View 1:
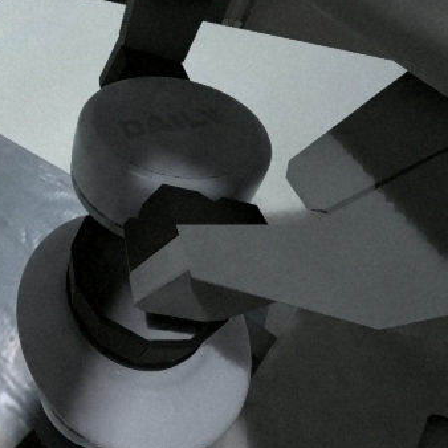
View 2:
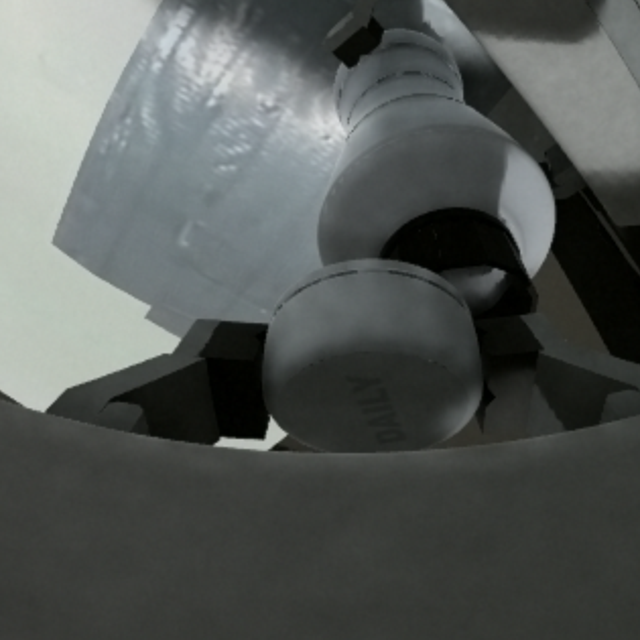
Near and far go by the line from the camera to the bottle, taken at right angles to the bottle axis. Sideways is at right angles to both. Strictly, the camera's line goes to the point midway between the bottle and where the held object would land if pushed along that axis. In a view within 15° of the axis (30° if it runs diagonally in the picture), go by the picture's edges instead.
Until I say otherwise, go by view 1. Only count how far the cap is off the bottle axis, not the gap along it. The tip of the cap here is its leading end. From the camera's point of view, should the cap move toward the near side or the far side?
Toward the near side.
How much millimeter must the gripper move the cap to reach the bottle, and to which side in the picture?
6.7 mm to the right
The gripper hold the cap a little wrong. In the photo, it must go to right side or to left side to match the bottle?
Right side
